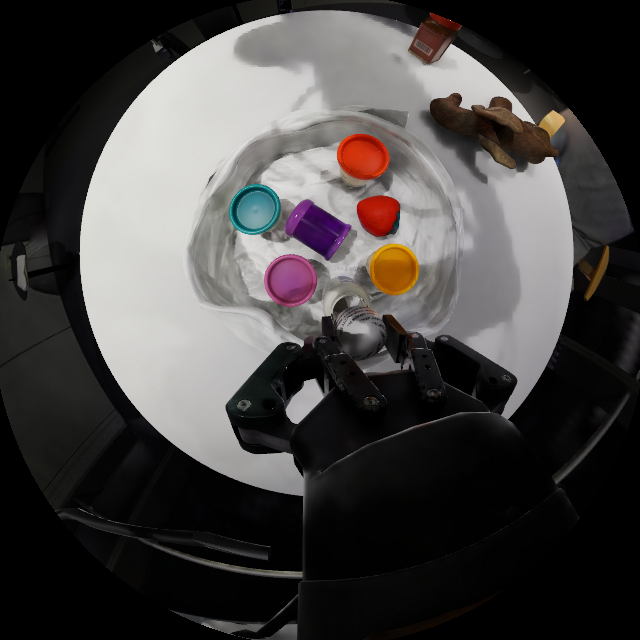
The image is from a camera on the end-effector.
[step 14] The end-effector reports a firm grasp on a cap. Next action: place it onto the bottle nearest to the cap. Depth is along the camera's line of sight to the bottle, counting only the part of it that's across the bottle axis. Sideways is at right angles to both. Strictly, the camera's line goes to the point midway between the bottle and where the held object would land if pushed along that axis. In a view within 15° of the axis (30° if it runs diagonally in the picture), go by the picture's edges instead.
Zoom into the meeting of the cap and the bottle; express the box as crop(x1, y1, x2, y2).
crop(290, 280, 400, 390)
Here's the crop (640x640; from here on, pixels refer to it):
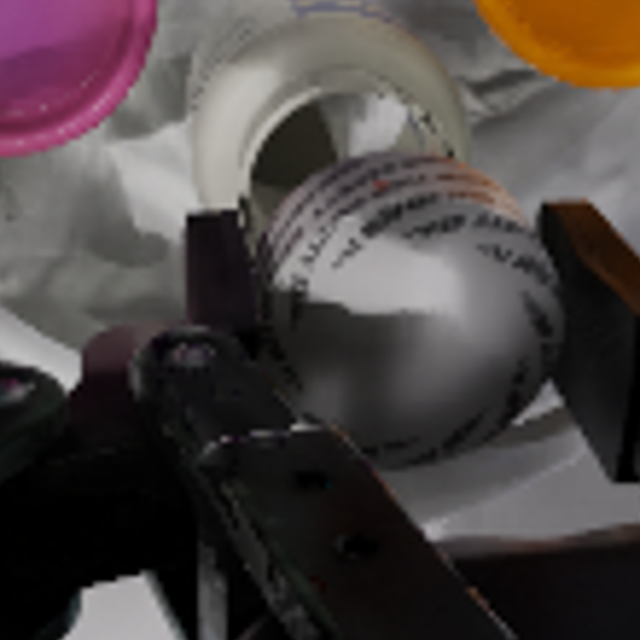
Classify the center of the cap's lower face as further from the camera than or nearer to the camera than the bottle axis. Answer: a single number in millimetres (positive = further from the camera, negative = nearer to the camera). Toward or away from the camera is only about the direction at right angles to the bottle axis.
+6.7
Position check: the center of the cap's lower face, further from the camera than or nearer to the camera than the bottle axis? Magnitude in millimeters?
Further, 6.7 mm
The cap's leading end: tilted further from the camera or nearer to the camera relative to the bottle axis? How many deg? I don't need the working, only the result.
Nearer, 9°
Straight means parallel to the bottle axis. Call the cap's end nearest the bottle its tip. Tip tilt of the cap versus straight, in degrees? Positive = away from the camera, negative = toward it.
-9°
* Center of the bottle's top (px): (350, 192)
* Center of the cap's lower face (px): (388, 274)
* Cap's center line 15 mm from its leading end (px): (409, 333)
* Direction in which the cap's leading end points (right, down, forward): [-0.03, -0.45, 0.89]
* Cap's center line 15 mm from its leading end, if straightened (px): (406, 315)
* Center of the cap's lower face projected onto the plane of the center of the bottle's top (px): (368, 231)
